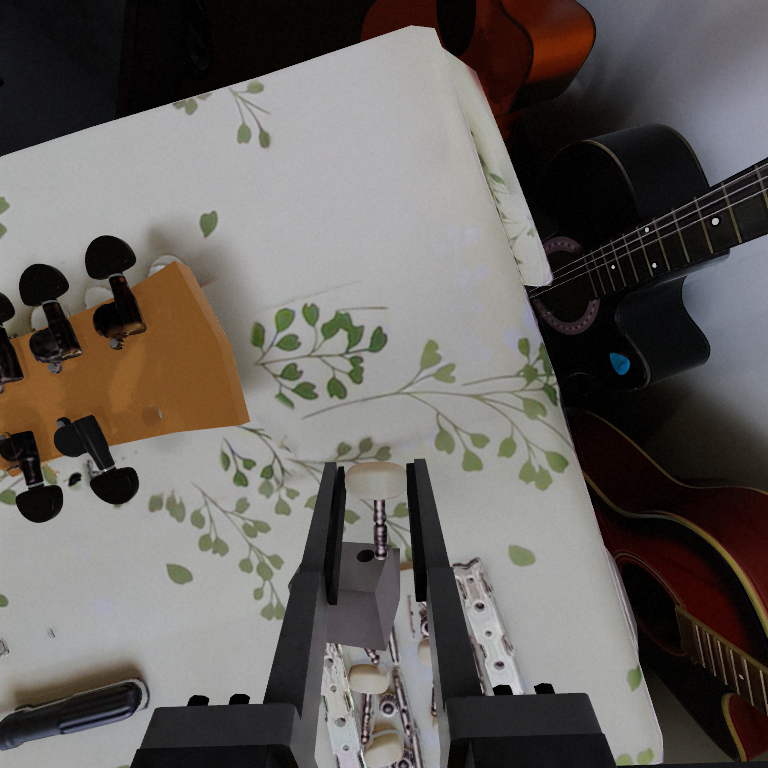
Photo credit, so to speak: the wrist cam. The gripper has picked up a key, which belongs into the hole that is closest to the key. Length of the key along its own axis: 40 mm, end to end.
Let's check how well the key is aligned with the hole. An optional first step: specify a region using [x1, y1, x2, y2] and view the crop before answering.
[310, 460, 440, 590]
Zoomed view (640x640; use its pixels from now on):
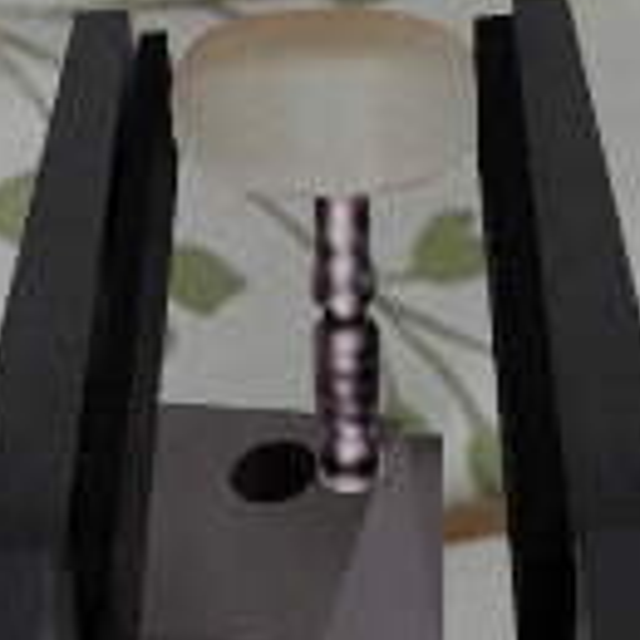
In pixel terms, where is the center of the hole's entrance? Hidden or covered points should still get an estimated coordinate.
[273, 471]
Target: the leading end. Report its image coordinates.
[350, 471]
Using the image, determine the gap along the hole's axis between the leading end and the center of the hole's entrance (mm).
4
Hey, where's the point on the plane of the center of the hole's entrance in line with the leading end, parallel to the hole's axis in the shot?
[357, 508]
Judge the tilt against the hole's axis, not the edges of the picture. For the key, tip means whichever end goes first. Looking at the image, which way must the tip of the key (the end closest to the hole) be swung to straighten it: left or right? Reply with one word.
right
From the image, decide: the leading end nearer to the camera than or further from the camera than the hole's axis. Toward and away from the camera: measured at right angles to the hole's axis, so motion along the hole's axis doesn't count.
nearer
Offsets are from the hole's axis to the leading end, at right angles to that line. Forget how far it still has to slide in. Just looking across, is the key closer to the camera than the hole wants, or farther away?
closer
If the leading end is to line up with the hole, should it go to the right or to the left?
left
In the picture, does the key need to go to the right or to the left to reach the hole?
It needs to go to the left.
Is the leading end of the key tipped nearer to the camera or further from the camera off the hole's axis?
nearer
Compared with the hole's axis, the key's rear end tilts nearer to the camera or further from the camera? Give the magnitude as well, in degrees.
3° further
